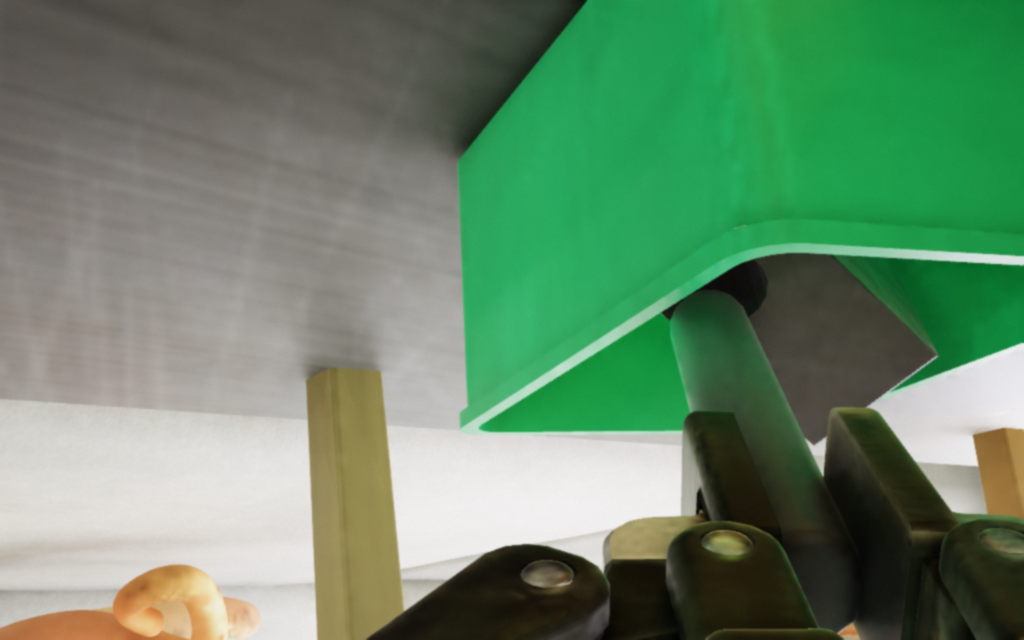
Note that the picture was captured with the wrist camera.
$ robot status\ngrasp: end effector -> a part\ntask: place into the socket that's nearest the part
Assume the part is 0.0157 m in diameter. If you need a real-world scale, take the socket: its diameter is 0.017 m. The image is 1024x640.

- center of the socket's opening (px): (725, 288)
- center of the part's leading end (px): (708, 324)
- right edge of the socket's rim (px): (767, 279)
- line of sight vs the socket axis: 31°
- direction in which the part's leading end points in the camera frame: [0.04, -0.31, 0.95]
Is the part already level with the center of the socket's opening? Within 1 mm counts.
no
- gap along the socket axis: 5.8 mm
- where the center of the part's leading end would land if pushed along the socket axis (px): (704, 309)
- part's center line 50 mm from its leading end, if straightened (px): (741, 479)
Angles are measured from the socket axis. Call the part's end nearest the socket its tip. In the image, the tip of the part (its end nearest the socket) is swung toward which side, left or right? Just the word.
left
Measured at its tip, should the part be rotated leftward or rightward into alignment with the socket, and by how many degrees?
Rightward, 3°
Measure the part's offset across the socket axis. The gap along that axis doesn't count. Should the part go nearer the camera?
Yes
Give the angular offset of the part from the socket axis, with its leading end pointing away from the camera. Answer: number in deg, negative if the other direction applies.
13
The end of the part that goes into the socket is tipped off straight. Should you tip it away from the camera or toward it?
toward
